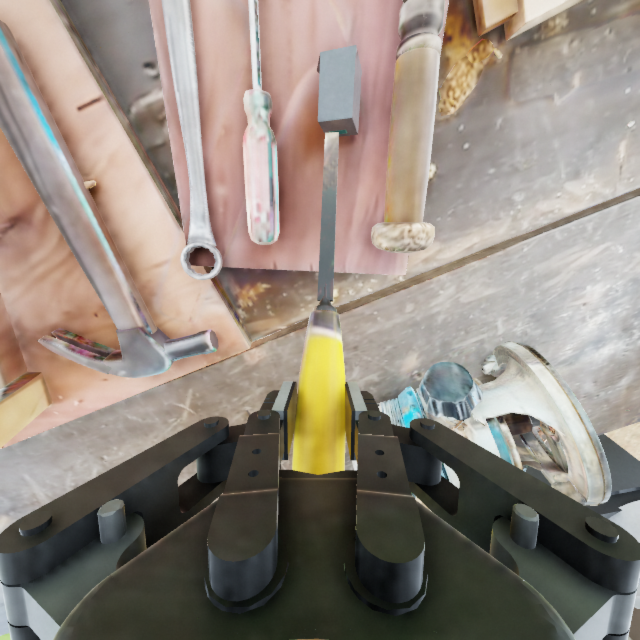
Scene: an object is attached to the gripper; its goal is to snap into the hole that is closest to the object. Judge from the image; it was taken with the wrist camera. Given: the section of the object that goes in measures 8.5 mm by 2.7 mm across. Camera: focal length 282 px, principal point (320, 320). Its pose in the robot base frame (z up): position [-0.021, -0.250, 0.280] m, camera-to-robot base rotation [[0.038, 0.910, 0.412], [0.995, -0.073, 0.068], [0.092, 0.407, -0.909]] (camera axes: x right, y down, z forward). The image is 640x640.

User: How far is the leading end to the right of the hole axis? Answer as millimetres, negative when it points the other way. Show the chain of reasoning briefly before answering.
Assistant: Leading end at (332, 132), hole at (338, 132)
Gap along the axis ≈ 4.1 mm
Pushed straight in, it lands at (332, 125)
Its miss has a component of 6.1 px to the left
Scale that way ≈ 1.57 px/mm
Offset = 6.1 / 1.57 = 3.9 mm
So: -3.9
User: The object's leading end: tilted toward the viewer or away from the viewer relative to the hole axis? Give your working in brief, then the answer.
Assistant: If it were straight, the object would be seen about 65° from end-on
It's seen about 46° from end-on
Its back end leans 65 - 46 = 19° toward the viewer, so its leading end points away from the viewer
So: away
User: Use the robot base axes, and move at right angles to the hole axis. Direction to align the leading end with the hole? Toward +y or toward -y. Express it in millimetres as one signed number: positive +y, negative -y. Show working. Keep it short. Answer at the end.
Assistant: Move to the right ≈ 3.9 mm, along [0.07, 0.99, 0.13]
Move away from the viewer ≈ 7.9 mm, along [0.28, 0.11, -0.95]
y: 3.9 × 0.99 + 7.9 × 0.11 = 4.7 mm
So: 4.7
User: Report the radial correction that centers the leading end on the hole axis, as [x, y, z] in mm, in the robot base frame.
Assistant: [2.5, 4.7, -7.0]
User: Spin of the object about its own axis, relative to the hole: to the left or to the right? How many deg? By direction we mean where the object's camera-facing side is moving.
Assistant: Can't tell exactly from this view: probably between 15° left and 20° right. A closer look or another angle would help.
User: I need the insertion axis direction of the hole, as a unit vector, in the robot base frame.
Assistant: [-0.96, 0.11, -0.27]
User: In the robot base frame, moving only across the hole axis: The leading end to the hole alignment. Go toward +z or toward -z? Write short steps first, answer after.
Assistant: Move to the right ≈ 3.9 mm, along [0.07, 0.99, 0.13]
Move away from the viewer ≈ 7.9 mm, along [0.28, 0.11, -0.95]
z: 3.9 × 0.13 + 7.9 × -0.95 = -7.0 mm
So: -z
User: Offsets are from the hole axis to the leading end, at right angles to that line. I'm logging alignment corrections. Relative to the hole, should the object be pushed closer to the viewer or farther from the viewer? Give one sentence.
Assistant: It should be pushed farther from the viewer.
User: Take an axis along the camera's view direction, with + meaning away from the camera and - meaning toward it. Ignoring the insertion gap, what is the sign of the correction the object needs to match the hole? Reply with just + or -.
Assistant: +
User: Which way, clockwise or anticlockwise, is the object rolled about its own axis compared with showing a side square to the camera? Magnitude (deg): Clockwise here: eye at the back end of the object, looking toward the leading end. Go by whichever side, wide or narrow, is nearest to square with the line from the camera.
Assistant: Hard to tell from this view: somewhere between 17° clockwise and 18° anticlockwise. I'd look again from closer, or from another side.
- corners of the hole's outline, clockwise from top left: (330, 131), (345, 129), (346, 133), (331, 134)
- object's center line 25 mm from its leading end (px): (330, 168)
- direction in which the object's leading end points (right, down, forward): [0.04, -0.98, 0.18]
